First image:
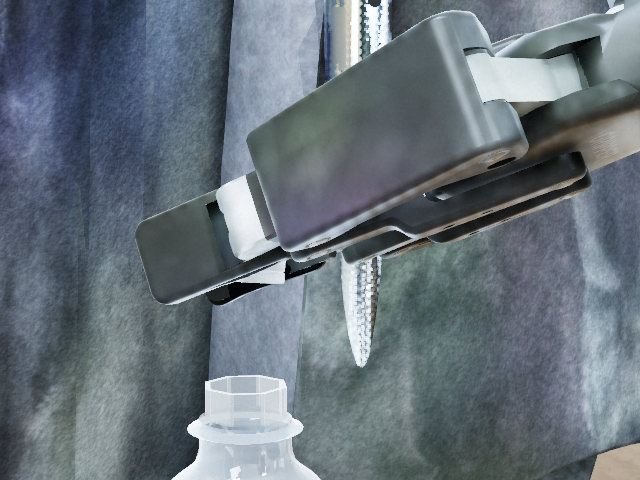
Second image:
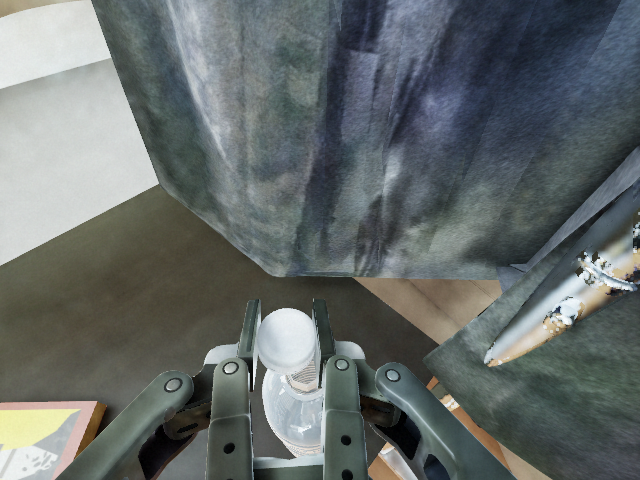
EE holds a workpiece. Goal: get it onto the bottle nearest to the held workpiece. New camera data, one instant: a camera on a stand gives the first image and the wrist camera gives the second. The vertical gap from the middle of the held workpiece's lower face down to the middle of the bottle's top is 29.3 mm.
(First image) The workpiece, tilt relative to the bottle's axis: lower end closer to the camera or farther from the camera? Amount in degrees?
Closer, 7°
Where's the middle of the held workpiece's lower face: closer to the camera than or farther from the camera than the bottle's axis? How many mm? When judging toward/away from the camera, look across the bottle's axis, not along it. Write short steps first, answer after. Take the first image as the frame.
The first image: lower end at (229, 280), bottle at (245, 384)
The second image: lower end at (286, 344), bottle at (305, 365)
Let g be the gap along the axis, d the offset away from the first image's camera, and s the offset to the right in the first image
s ≈ -4.1 mm
In the first image it looks 27.0 mm out along the axis: 0.97 g + 0.24 d = 27.0
In the second image it looks -7.1 mm across the axis (right is positive): 0.97 d + 0.25 s = -7.1
Solving: g = 29.4 mm, d = -6.3 mm
Final answer: Closer, 6.3 mm
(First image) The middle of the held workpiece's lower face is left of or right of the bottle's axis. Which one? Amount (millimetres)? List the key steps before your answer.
Lower end at (229, 280), bottle at (245, 384)
Gap along the axis ≈ 29.3 mm
Pushed straight on, it lands at (229, 390)
Its miss has a component of 15.3 px left
Scale that way ≈ 3.76 px/mm
Offset = 15.3 / 3.76 = 4.1 mm
Final answer: Left, 4.1 mm
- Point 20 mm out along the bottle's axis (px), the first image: (245, 311)
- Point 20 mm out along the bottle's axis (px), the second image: (302, 352)
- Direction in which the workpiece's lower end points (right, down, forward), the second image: [-0.11, 0.63, 0.77]
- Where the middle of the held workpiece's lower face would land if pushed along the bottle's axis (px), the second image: (292, 363)
